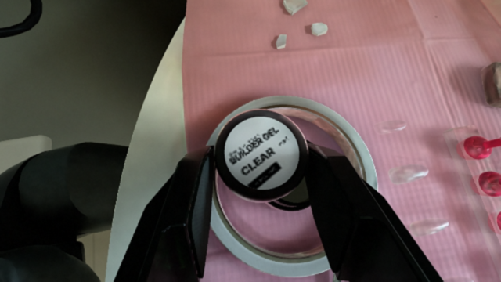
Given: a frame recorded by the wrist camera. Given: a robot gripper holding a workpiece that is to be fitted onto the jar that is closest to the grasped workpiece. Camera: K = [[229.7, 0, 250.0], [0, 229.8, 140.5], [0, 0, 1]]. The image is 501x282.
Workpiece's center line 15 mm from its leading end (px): [262, 152]
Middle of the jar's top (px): [294, 170]
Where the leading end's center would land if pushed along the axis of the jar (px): [258, 162]
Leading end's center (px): [259, 160]
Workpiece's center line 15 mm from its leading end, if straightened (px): [262, 152]
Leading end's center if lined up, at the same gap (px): [297, 168]
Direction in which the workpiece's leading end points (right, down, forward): [-0.03, 0.29, 0.96]
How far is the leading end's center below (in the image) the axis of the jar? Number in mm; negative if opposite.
-3.6
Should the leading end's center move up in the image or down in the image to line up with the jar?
Down
